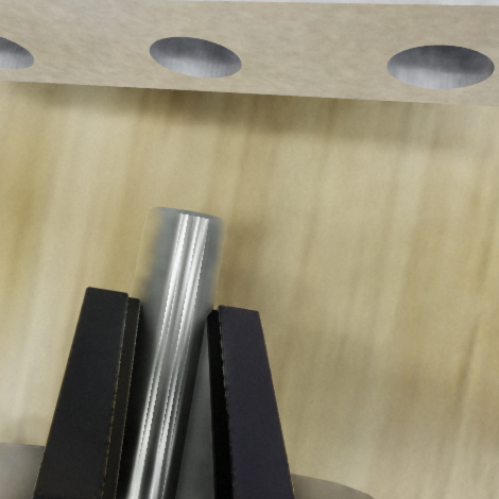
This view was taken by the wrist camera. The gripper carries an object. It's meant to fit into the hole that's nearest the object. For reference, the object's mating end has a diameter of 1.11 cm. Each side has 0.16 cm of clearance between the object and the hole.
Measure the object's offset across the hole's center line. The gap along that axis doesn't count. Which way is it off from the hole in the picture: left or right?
Right
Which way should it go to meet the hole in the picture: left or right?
Left
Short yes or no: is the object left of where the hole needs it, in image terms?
No
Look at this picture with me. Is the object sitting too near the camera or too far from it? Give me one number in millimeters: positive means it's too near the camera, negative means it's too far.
+3.8 mm
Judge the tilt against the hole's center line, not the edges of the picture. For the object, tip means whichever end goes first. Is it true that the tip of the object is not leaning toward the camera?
No
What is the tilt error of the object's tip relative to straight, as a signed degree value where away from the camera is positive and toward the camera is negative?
-6°
